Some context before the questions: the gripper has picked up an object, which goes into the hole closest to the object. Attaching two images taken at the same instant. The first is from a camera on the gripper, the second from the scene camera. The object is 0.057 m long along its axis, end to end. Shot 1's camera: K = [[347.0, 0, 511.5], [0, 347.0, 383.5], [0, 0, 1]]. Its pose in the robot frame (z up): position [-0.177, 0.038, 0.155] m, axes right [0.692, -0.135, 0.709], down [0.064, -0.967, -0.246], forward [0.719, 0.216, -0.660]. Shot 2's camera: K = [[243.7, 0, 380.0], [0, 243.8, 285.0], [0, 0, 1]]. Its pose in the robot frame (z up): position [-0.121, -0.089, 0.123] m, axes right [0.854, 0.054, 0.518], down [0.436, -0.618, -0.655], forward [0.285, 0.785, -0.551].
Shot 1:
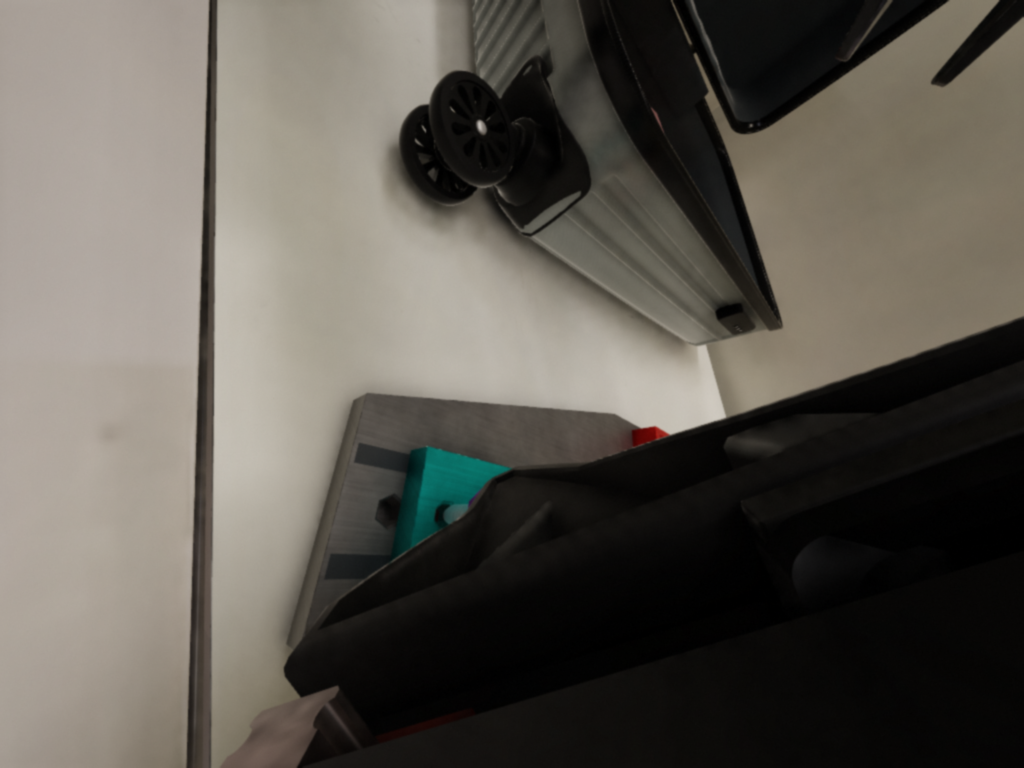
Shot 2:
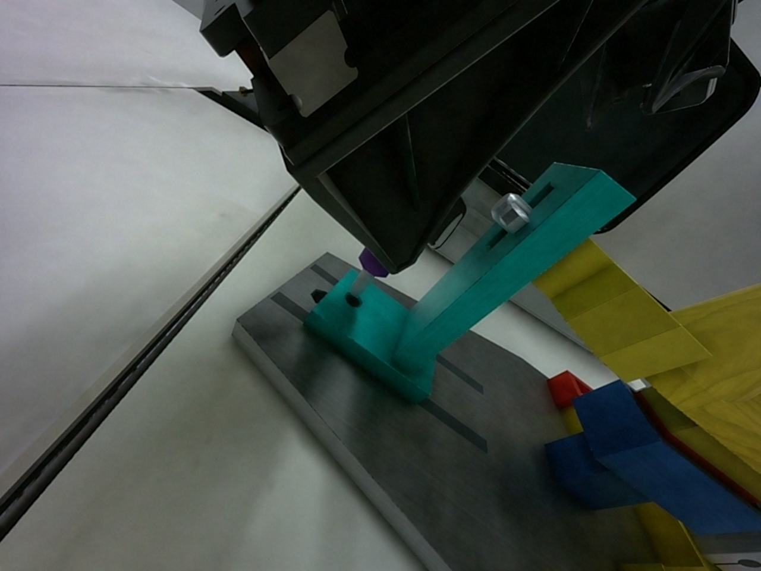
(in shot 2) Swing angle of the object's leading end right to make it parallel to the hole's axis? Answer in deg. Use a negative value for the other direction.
-0.5
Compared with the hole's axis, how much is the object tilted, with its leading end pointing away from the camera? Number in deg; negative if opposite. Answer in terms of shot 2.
+0.3
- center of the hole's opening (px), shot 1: (446, 515)
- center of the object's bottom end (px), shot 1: (448, 515)
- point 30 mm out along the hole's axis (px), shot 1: (495, 515)
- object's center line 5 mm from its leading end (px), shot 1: (455, 515)
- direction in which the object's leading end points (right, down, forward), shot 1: [-0.70, 0.24, 0.67]
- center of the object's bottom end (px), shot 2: (354, 293)
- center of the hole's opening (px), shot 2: (353, 299)
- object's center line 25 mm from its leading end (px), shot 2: (375, 263)
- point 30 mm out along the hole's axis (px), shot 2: (379, 264)
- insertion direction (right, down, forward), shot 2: [-0.52, 0.65, 0.55]
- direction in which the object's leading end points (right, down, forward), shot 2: [-0.51, 0.66, 0.56]
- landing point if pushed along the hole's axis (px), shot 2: (351, 297)
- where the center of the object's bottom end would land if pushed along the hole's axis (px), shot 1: (442, 515)
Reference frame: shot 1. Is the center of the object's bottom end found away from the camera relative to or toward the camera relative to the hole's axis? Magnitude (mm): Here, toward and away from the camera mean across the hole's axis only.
toward, 2 mm
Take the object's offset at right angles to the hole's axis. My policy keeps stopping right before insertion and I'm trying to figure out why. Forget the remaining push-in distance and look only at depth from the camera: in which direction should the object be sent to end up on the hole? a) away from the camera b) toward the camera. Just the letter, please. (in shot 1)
a
